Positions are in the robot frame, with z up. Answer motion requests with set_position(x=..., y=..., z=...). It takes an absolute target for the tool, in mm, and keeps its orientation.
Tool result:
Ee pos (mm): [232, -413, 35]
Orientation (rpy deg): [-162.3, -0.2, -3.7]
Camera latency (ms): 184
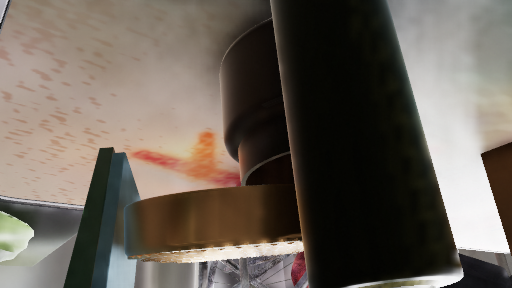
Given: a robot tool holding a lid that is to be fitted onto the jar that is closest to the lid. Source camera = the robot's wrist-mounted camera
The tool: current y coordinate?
-413

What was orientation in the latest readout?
[-162.3, -0.2, -3.7]

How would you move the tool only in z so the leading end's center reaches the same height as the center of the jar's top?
set_position(x=232, y=-413, z=28)
